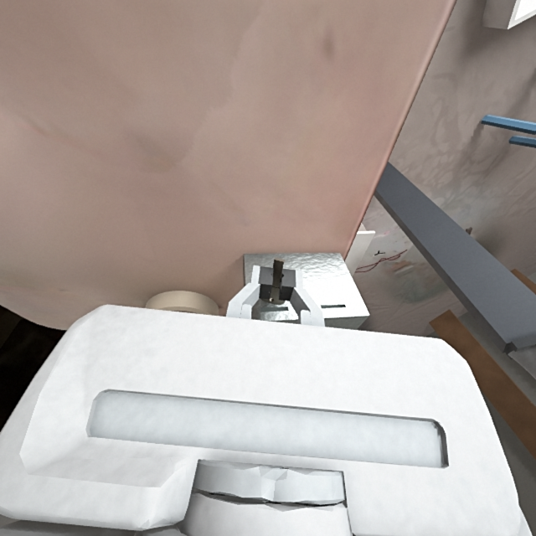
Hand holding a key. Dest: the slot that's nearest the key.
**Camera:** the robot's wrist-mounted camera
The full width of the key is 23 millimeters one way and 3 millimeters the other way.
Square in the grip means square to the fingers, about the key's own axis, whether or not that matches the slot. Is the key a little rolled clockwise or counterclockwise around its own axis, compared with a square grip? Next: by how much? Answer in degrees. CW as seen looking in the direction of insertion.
Clockwise, 10°
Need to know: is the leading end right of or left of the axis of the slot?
Left
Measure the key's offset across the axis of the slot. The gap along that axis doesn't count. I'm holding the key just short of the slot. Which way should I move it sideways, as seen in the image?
Right.
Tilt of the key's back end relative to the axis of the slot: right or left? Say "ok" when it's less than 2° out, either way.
ok
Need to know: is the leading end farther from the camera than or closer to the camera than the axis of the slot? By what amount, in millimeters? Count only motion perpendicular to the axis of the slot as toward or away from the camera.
Farther, 5.0 mm
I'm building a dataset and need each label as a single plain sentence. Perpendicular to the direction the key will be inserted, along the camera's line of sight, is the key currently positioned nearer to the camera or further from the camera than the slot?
It is positioned further from the camera.
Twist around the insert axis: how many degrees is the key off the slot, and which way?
21°, clockwise
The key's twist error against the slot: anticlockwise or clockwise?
The twist error is clockwise.
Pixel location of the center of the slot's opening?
(274, 309)
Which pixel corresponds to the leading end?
(271, 302)
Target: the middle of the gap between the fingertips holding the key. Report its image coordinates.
(276, 271)
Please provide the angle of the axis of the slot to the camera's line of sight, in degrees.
32°
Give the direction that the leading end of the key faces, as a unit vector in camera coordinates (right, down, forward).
[-0.09, 0.65, 0.75]
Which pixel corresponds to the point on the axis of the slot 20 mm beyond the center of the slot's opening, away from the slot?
(277, 296)
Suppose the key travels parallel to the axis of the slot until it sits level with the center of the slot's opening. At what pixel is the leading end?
(270, 303)
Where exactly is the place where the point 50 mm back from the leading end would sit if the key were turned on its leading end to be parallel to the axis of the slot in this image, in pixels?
(279, 263)
